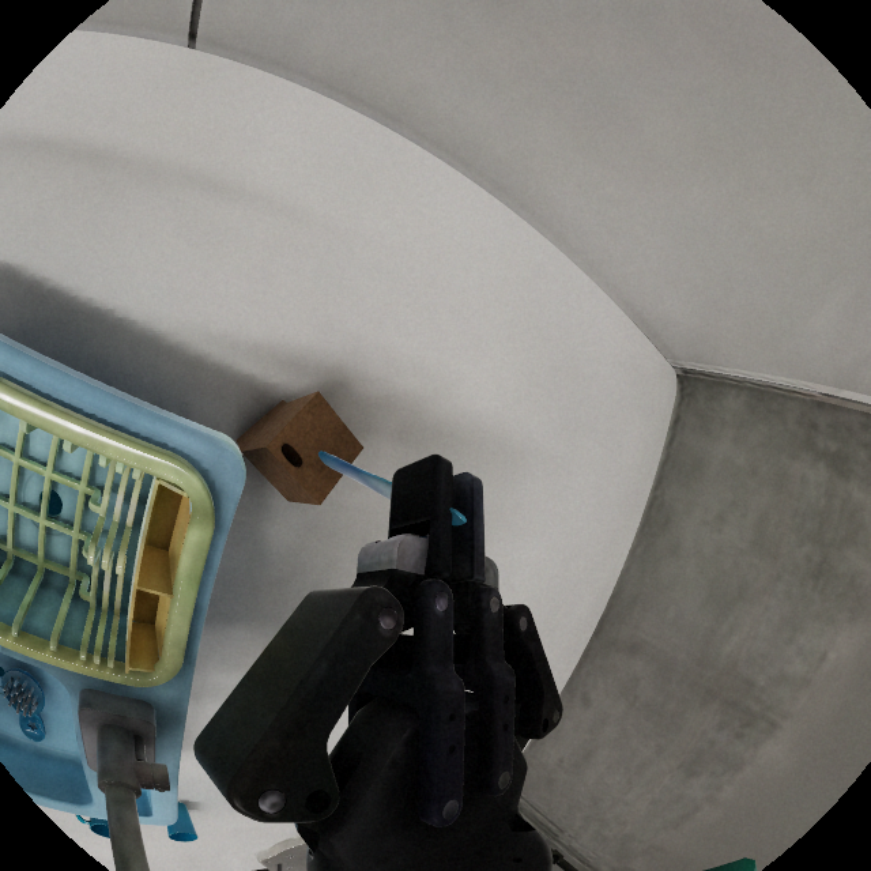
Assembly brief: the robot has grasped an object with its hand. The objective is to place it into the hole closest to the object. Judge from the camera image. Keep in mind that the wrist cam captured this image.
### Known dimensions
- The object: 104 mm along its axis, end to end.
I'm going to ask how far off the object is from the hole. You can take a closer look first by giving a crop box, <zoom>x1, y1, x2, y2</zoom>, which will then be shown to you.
<zoom>250, 390, 390, 530</zoom>
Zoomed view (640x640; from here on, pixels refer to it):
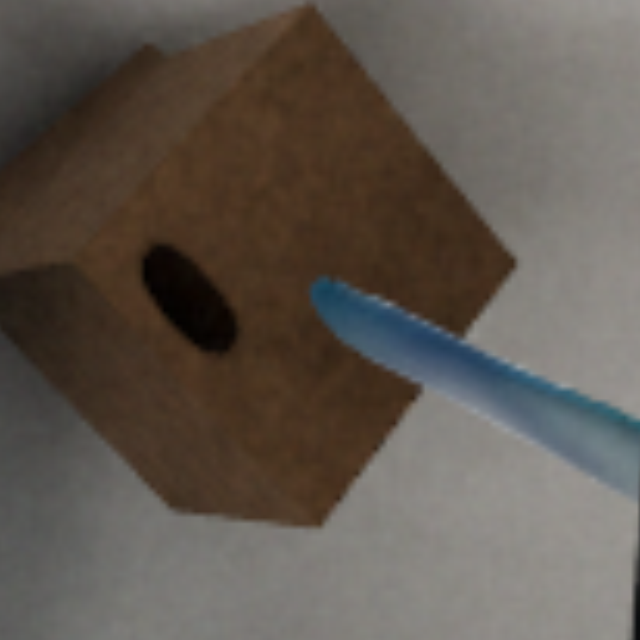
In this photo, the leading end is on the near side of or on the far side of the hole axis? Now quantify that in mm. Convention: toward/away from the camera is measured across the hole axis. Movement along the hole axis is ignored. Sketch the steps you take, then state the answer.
Leading end at (324, 305), hole at (190, 300)
Gap along the axis ≈ 20.6 mm
Pushed straight in, it lands at (240, 313)
Its miss has a component of 48.9 px to the far side
Scale that way ≈ 7.19 px/mm
Offset = 48.9 / 7.19 = 6.8 mm
Final answer: Far side, 6.8 mm
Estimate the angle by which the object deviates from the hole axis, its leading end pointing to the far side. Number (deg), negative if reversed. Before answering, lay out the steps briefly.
Leading end at (324, 305)
50 mm back along its center line: (554, 420)
If it were straight, that would be at (605, 279)
The difference has a component of 52.3 px to the near side
At about 8.67 px/mm, that's 52.3 / 8.67 = 6.0 mm
Its back end leans asin(6.0 / 50) = 7° that way, so its leading end points to the far side
Final answer: 7
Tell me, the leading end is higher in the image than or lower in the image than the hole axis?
Lower
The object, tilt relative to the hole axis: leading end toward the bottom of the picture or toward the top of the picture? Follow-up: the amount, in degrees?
Up, 14°
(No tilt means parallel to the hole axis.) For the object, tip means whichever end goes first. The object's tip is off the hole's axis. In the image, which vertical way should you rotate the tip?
Down
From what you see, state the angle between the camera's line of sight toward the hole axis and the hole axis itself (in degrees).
26°
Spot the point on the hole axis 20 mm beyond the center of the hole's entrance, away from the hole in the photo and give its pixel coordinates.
(267, 291)
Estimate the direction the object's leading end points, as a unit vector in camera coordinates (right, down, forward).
[-0.66, -0.15, 0.74]
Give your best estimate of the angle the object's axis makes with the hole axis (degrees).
15°
